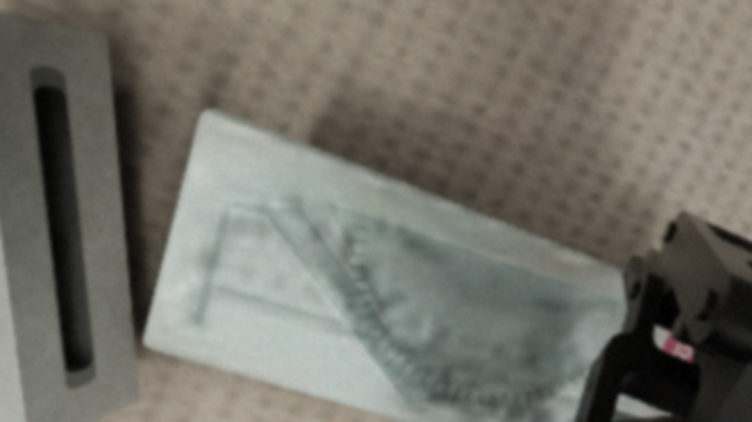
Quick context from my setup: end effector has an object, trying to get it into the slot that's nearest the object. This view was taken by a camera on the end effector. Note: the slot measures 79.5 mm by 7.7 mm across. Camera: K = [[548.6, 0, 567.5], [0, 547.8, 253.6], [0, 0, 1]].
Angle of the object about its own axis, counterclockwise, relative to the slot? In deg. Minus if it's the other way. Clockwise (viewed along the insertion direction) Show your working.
Across its leading end, its midline runs from (144, 341) to (204, 106)
Matched to the slot, that would run from (139, 345) to (209, 106)
So it's rolled about 4° counterclockwise
So: +4
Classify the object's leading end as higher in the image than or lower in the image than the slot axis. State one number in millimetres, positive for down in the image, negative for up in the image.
-4.9
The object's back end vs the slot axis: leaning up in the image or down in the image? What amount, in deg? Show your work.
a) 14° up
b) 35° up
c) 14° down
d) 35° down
Leading end at (172, 231)
50 mm back along its center line: (342, 290)
If it were straight, that would be at (328, 249)
The difference has a component of 40.1 px down in the image
At about 3.37 px/mm, that's 40.1 / 3.37 = 11.9 mm
Its back end leans asin(11.9 / 50) = 14° that way, so its leading end points up in the image
So: c
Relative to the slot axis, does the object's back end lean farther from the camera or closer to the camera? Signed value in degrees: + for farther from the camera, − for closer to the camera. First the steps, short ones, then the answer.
If it were straight, the object would be seen about 45° from end-on
It's seen about 68° from end-on
Its back end leans 68 - 45 = 23° farther from the camera, so its leading end points closer to the camera
So: +23
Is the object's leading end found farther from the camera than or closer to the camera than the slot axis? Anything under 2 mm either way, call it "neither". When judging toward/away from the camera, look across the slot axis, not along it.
farther
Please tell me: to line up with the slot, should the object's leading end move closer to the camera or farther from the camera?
closer
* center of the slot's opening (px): (65, 235)
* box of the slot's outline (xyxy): [32, 84, 93, 375]
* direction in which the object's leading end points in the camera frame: [-0.91, -0.36, -0.22]
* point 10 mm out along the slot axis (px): (96, 239)
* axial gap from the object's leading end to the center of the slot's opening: 19.7 mm
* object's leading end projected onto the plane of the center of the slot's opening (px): (115, 224)
